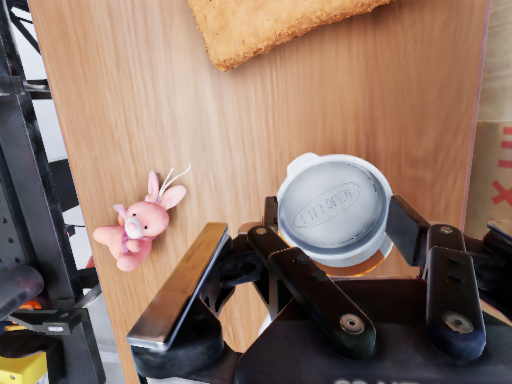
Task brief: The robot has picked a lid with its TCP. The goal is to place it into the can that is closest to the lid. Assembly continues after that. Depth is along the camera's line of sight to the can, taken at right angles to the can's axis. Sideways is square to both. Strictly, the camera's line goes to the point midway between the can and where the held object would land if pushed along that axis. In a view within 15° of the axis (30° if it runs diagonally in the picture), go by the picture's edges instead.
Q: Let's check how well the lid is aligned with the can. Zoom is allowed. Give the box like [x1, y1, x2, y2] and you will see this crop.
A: [202, 20, 512, 330]
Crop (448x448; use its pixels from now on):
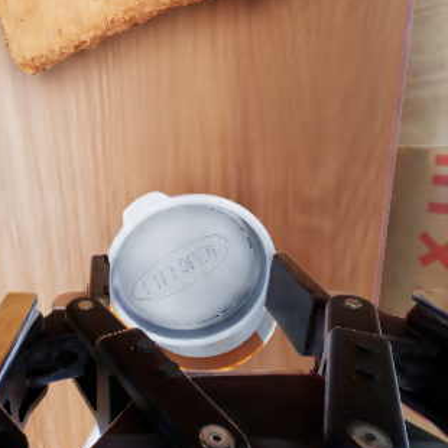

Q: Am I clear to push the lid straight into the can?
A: No. Tilt the lid's tail end 8 degrees closer to the camera, pivoting on its leading end. Shift the lid 25.1 mm farther from the camera. Then push it straight in.

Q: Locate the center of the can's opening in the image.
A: (203, 310)

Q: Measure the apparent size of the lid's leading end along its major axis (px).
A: 150

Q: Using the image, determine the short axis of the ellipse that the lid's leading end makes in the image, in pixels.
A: 130

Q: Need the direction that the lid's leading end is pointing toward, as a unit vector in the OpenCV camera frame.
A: [0.06, -0.39, 0.92]

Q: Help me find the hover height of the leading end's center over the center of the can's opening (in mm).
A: 8.7

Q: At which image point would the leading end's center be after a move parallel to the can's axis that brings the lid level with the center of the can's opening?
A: (181, 261)
